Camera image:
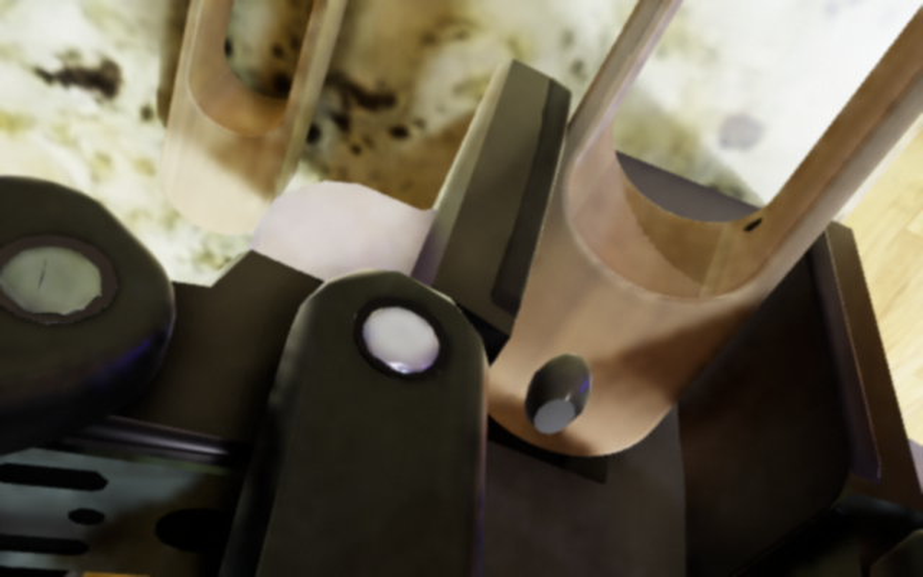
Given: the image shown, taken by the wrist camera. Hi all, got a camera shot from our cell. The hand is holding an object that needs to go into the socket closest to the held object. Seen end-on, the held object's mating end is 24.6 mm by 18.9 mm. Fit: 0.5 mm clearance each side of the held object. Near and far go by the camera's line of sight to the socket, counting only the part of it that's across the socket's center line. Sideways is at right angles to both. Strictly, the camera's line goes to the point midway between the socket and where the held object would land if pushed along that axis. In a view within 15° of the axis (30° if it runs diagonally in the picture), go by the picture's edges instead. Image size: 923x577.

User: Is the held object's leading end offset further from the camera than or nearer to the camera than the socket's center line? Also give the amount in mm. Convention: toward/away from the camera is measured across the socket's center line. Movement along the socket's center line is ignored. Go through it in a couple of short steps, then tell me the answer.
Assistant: Leading end at (536, 391), socket at (521, 395)
Gap along the axis ≈ 4.5 mm
Pushed straight in, it lands at (524, 413)
Its miss has a component of 15.2 px nearer to the camera
Scale that way ≈ 5.15 px/mm
Offset = 15.2 / 5.15 = 3.0 mm
Answer: nearer, 3.0 mm
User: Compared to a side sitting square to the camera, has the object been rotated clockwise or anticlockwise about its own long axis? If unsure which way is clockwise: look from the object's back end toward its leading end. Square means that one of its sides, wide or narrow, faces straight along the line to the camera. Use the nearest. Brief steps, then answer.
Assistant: Across its leading end, its midline runs from (497, 366) to (575, 416)
Square to the camera, that would run from (498, 364) to (574, 418)
So it's rolled about 3° anticlockwise
Answer: anticlockwise
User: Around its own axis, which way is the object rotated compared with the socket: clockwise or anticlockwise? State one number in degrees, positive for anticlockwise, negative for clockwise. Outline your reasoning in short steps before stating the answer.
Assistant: Across its leading end, its midline runs from (497, 366) to (575, 416)
Matched to the socket, that would run from (494, 372) to (577, 409)
So it's rolled about 12° clockwise
Answer: -12
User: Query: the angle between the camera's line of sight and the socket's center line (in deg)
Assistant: 48 degrees
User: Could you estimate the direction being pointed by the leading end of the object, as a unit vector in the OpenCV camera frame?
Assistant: [-0.38, 0.70, 0.61]
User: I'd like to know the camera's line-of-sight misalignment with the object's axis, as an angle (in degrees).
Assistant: 49 degrees
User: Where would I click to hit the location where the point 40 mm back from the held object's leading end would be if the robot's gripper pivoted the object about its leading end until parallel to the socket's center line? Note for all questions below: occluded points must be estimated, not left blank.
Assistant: (682, 126)
